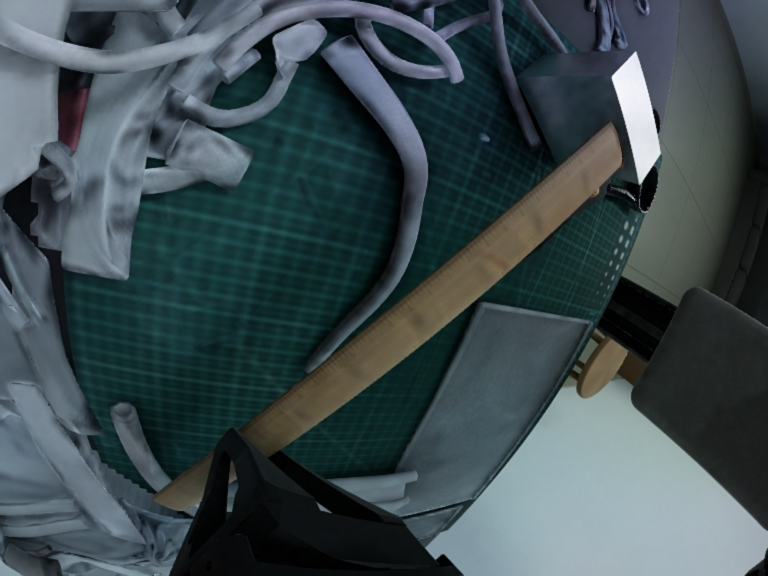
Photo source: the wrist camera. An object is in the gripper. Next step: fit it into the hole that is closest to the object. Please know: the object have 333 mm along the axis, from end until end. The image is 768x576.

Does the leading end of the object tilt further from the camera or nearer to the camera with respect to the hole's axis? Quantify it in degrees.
0°

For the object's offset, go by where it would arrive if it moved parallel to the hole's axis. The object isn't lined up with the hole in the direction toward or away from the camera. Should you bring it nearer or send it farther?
Farther

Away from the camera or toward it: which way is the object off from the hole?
toward

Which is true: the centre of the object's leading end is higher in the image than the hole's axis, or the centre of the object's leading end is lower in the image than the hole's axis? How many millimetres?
higher, 1 mm

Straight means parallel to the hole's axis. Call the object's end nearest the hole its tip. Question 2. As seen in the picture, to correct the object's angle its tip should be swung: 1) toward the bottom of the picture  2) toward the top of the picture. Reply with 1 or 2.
2

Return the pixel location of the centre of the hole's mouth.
(618, 145)

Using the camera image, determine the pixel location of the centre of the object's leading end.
(617, 144)

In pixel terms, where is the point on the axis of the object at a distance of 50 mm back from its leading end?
(559, 199)

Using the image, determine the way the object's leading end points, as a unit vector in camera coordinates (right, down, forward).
[0.77, -0.64, -0.08]

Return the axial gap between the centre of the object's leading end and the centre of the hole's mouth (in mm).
10 mm

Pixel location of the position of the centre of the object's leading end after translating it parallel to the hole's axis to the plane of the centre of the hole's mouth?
(625, 134)

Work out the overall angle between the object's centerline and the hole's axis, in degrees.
5°

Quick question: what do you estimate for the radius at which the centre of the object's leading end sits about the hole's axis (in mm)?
11 mm
